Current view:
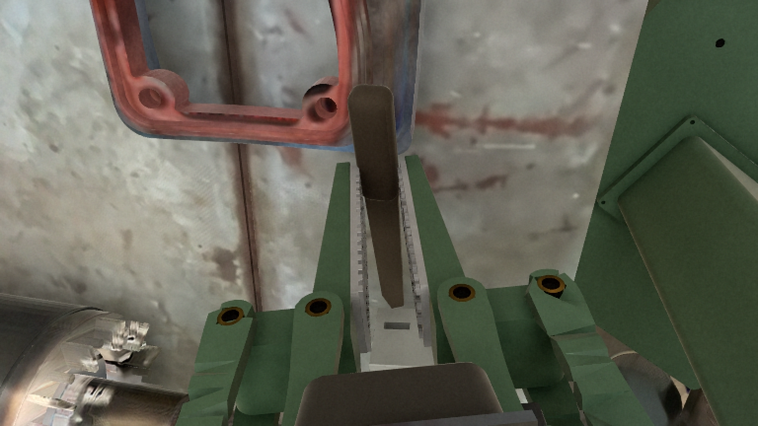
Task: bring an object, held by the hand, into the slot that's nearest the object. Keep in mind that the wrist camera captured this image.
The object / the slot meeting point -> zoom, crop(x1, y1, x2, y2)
crop(340, 240, 450, 350)
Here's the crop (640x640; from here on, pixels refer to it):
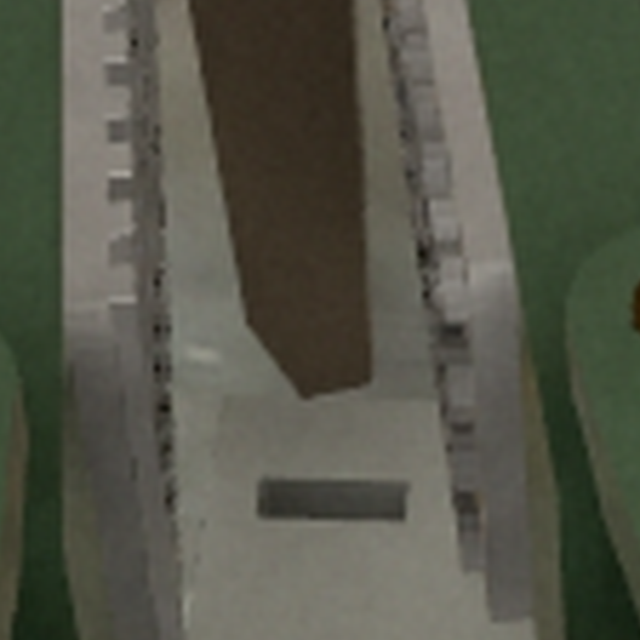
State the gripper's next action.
Tilt the object's tail end 5 degrees away from the camera, pivoting on its leading end. Roll it 6 degrees counterclockwise, as seen from its tail end. Then slide it straight in.
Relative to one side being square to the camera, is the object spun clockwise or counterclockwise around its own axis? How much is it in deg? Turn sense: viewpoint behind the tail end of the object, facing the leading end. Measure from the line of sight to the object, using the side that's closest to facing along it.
18 degrees clockwise
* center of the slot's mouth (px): (332, 499)
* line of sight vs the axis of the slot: 36 degrees
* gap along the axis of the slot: 14.2 mm
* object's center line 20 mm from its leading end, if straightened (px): (287, 235)
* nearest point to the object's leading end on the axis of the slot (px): (314, 397)
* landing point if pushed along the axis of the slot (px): (332, 495)
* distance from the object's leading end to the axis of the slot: 0.4 mm
